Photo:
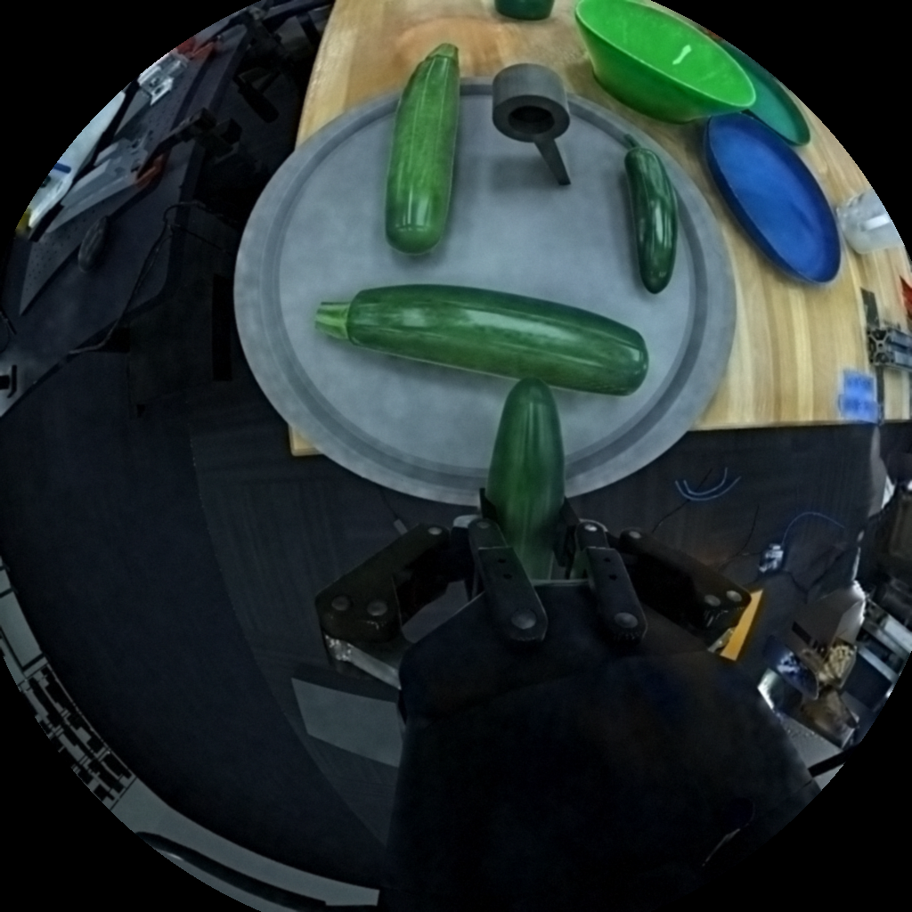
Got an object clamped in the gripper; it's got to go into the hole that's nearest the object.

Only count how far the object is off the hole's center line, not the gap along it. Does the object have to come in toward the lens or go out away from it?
in
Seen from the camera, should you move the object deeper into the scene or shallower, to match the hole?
Shallower
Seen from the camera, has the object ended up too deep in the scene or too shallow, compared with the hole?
Too deep
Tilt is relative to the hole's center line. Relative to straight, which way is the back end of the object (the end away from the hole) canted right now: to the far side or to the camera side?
Far side
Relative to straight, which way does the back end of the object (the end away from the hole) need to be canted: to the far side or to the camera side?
Camera side
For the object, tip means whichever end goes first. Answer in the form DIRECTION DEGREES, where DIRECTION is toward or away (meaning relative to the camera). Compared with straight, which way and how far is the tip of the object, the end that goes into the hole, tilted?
toward 5
